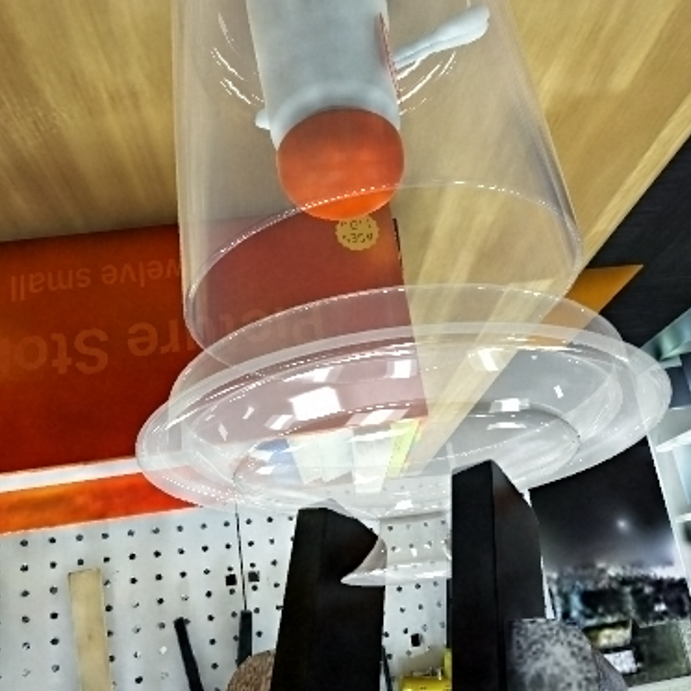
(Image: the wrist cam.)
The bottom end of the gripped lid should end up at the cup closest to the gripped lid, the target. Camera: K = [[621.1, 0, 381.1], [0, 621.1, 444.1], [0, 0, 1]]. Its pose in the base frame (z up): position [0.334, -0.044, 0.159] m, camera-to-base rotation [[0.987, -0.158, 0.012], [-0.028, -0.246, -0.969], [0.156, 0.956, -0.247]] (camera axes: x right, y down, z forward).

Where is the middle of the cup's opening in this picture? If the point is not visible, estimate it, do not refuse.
[386, 310]
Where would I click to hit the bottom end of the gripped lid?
[397, 404]
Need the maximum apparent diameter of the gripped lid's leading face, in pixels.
459 px
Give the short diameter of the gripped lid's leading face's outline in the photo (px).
181 px
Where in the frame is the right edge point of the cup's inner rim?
[572, 276]
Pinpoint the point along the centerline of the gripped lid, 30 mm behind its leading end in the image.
[417, 559]
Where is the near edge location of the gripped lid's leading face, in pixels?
[376, 284]
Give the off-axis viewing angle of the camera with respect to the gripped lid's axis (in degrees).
68°
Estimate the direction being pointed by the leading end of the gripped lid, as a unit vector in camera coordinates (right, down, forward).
[-0.11, -0.94, 0.32]
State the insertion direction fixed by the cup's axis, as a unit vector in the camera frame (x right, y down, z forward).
[-0.16, -0.96, 0.25]
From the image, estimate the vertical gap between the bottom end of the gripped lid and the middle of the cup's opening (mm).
28.3 mm
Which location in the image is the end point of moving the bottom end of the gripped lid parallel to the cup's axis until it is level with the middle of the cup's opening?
[375, 274]
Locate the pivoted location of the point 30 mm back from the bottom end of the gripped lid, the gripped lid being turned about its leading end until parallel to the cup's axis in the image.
[424, 560]
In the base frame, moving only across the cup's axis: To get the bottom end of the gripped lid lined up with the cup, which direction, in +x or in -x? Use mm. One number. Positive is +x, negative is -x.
1.9
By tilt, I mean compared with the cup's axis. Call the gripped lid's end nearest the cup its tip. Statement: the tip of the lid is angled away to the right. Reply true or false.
true
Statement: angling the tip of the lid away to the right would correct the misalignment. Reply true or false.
false
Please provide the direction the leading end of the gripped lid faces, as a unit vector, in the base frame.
[0.05, -0.07, -1.00]
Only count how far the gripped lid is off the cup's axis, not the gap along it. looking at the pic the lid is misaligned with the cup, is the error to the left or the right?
to the left
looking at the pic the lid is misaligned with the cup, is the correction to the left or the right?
to the right
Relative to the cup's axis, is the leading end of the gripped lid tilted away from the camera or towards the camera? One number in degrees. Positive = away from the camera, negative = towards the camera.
4
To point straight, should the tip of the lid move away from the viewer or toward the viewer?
toward
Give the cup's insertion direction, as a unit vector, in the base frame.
[0.00, 0.00, -1.00]
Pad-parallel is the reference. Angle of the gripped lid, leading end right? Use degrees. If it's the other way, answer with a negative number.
0
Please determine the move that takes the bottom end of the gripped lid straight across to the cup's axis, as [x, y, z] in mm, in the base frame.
[1.9, -17.2, 0.0]
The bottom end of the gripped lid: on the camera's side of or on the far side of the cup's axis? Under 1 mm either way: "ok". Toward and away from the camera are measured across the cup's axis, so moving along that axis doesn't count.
Camera's side
